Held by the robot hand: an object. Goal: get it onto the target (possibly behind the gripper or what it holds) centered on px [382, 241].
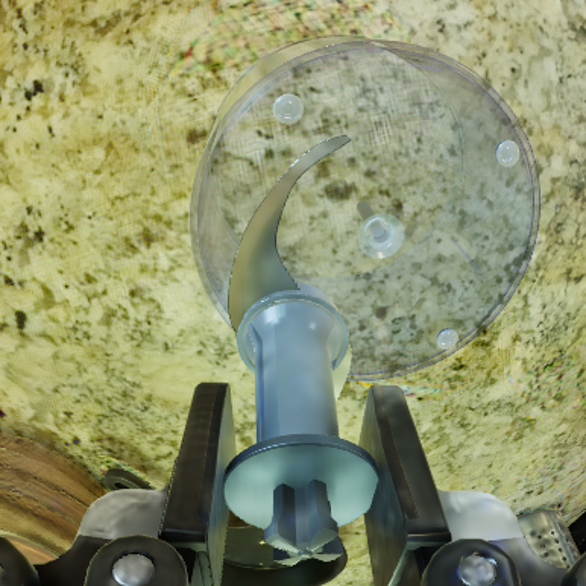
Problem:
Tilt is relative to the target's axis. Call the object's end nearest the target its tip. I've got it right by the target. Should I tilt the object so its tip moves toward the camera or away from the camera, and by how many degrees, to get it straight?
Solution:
Tip toward the camera, 2°

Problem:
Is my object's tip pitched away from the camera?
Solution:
Yes.

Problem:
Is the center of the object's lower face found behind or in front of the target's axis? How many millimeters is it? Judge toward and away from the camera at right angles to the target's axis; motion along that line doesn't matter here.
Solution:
behind, 6 mm

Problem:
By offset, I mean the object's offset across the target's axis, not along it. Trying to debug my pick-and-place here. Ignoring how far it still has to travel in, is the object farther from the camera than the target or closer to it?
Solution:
Farther

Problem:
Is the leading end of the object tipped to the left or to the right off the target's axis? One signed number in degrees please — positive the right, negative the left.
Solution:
1

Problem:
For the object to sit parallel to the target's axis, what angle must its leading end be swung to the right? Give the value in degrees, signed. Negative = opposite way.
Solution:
-1

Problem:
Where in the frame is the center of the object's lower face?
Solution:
(291, 324)

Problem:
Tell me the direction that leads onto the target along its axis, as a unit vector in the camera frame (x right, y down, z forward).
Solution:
[-0.02, -0.46, 0.89]

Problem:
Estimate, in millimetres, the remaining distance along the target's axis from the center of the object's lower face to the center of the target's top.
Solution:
19 mm

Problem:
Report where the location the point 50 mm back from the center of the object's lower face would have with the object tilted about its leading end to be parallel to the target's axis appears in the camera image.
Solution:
(305, 470)

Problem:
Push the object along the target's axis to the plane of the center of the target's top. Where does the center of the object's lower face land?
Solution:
(288, 290)

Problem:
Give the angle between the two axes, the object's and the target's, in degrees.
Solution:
2 degrees
